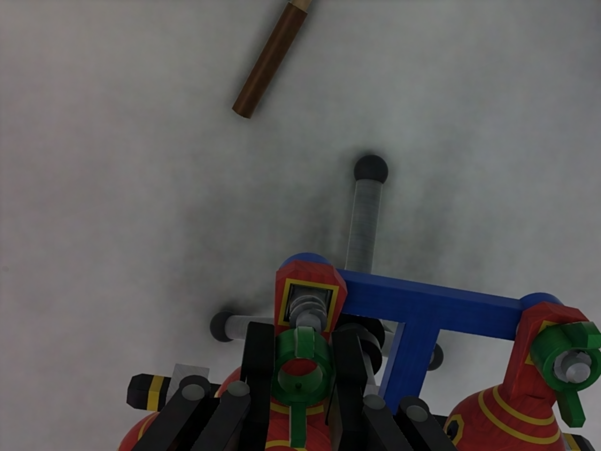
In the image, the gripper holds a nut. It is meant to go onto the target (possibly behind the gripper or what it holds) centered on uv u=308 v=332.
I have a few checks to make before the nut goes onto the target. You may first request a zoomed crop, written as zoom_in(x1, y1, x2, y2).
zoom_in(240, 300, 370, 430)
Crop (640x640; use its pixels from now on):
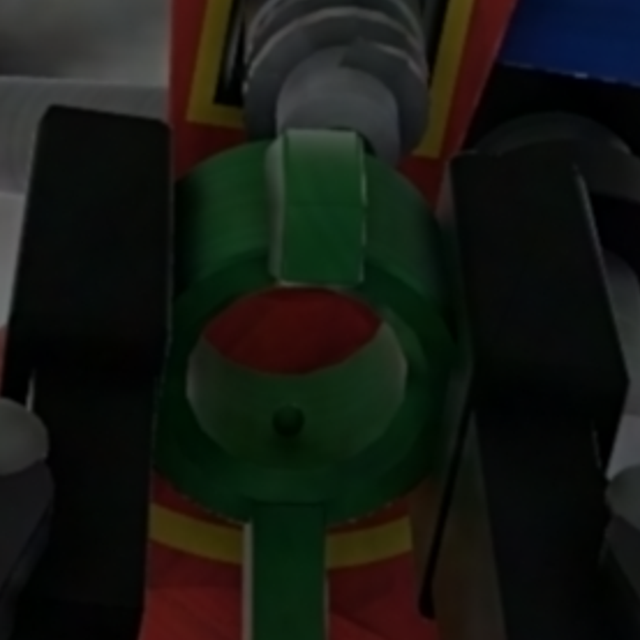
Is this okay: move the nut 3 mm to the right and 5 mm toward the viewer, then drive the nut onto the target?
Not yet. Tilt the nut's rear end 2° away from the viewer, pivoting on its leading end. Then make that move, and slide it straight on.
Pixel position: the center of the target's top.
(339, 161)
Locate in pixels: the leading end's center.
(289, 273)
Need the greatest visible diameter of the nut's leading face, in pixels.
320 px
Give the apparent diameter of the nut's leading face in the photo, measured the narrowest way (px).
272 px
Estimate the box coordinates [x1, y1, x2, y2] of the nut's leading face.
[128, 133, 448, 407]
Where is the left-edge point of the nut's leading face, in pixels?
(129, 285)
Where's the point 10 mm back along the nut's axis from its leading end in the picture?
(296, 381)
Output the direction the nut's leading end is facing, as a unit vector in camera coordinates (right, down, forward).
[-0.04, -0.36, 0.93]
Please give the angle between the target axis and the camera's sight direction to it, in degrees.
34°
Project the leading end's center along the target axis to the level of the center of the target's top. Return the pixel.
(287, 237)
